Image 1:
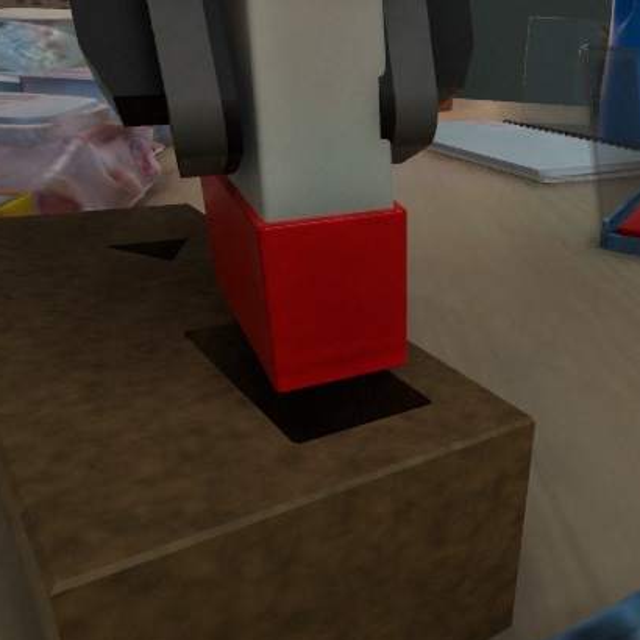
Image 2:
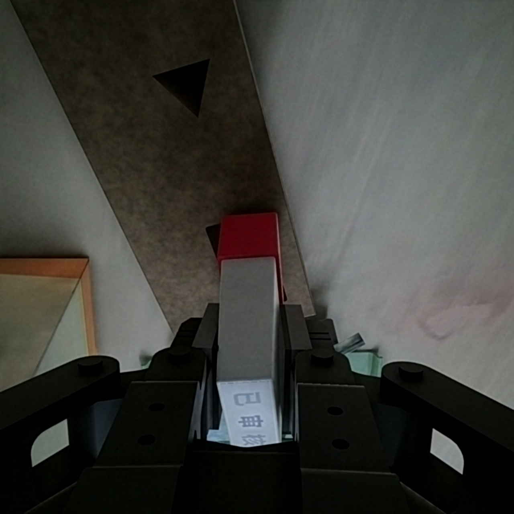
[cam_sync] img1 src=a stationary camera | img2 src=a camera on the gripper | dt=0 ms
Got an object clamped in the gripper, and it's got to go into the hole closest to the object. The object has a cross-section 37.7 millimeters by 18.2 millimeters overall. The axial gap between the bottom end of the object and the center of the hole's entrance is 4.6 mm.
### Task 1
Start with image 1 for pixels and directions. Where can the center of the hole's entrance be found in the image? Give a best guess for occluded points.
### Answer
(299, 365)
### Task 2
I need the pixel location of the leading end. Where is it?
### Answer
(303, 319)
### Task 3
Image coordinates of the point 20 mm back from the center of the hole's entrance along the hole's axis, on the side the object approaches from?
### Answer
(292, 229)
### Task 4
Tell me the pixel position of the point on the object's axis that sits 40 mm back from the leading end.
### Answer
(277, 24)
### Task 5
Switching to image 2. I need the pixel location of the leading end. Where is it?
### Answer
(254, 258)
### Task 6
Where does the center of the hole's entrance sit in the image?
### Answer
(248, 266)
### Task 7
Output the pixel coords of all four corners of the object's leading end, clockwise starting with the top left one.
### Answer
(221, 215), (276, 211), (283, 296), (235, 299)
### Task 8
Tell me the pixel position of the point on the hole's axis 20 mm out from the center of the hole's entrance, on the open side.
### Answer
(250, 300)
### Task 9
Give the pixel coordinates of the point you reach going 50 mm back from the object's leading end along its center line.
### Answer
(252, 373)
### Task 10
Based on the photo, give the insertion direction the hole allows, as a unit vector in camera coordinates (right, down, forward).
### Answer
[-0.05, -0.54, 0.84]
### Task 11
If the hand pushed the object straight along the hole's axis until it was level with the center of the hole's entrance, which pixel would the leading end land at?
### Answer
(253, 251)
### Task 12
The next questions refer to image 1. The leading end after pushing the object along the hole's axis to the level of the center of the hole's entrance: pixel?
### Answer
(304, 347)
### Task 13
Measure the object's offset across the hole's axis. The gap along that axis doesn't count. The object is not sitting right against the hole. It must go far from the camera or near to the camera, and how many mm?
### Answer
Near to the camera, by 6 mm.
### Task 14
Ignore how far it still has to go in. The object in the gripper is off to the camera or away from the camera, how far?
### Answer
Away from the camera, 6 mm.
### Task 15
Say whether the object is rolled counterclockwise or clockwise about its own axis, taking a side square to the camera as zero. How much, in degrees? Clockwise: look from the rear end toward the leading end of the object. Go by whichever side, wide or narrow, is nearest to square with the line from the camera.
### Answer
counterclockwise, 14.4 degrees
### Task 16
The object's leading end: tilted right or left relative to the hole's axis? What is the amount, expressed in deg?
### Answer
right, 2.4 degrees
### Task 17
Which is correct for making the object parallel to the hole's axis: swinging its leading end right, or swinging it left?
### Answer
left
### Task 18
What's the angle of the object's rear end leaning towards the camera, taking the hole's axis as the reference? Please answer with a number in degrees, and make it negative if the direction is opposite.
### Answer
5.5
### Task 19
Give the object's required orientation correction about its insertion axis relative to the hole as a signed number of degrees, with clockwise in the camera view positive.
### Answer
-9.7°
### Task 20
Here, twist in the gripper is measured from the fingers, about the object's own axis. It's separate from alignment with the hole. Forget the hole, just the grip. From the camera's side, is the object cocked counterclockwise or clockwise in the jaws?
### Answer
counterclockwise
